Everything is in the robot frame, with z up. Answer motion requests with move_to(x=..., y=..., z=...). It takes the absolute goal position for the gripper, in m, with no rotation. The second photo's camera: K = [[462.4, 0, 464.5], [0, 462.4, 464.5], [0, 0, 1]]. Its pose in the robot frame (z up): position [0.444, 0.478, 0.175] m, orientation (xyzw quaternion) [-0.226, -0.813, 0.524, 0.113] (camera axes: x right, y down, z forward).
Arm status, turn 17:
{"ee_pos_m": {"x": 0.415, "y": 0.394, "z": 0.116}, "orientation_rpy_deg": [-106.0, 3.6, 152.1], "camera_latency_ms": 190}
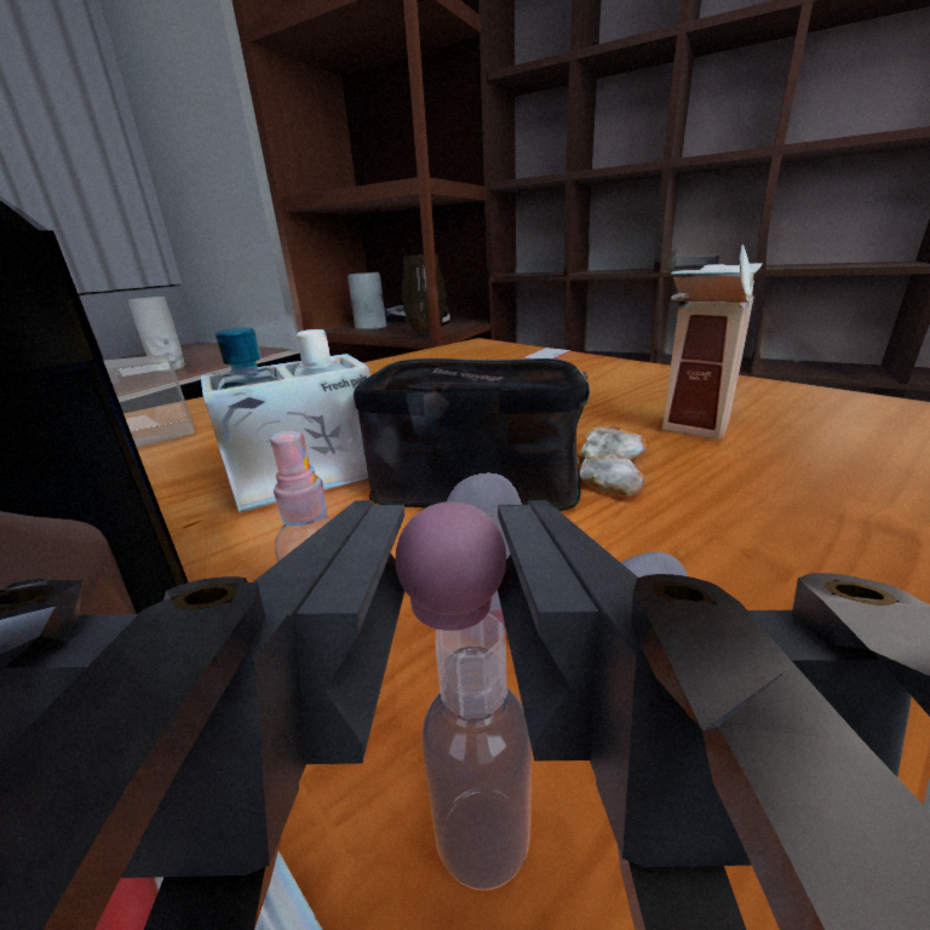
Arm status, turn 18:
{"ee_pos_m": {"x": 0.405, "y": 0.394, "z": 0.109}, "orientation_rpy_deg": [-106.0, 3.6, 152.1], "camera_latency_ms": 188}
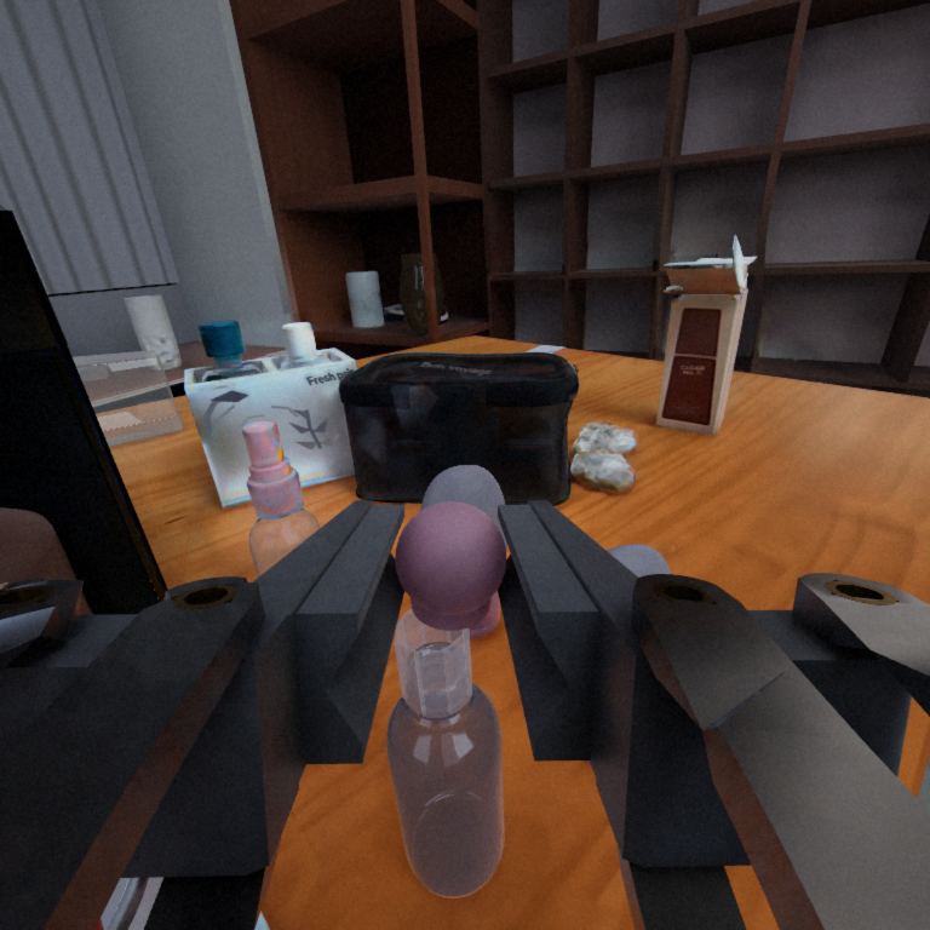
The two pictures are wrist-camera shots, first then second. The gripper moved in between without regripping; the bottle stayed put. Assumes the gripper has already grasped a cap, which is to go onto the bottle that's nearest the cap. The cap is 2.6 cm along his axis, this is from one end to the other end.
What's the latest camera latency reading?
188 ms

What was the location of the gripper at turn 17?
{"x": 0.415, "y": 0.394, "z": 0.116}

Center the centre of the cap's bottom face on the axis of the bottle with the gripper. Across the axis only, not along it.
move_to(x=0.411, y=0.394, z=0.109)

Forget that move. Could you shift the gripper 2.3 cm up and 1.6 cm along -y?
move_to(x=0.405, y=0.378, z=0.132)
